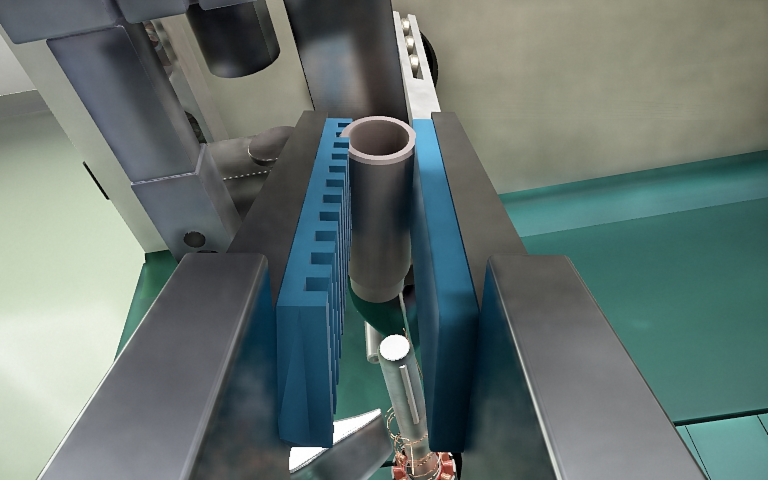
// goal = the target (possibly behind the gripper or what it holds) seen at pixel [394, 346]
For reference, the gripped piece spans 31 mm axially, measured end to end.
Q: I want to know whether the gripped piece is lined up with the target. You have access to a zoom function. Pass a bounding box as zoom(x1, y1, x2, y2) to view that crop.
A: zoom(250, 120, 590, 460)
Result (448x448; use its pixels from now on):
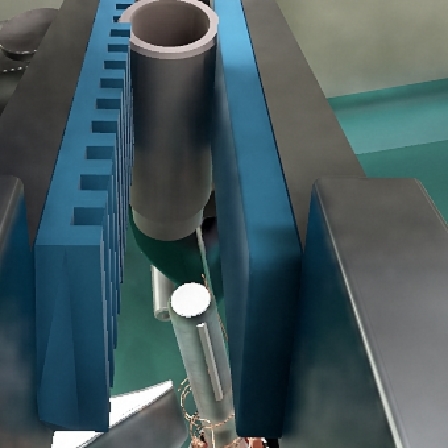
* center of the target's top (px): (190, 298)
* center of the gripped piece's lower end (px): (167, 213)
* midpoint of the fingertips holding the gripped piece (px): (169, 60)
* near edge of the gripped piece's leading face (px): (174, 241)
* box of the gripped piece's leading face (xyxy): [132, 187, 202, 241]
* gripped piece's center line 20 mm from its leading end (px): (168, 99)
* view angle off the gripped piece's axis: 40°
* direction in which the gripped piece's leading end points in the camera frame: [-0.01, 0.70, 0.71]
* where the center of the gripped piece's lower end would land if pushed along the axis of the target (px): (189, 300)
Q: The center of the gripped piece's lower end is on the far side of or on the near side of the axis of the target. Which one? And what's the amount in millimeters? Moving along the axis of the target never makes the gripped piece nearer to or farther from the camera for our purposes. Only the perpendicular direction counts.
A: near side, 0.3 mm
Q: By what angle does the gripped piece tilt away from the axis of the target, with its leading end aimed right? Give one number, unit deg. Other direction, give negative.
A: -9
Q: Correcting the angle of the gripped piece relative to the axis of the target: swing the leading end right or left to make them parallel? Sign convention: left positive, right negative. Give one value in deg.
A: -9
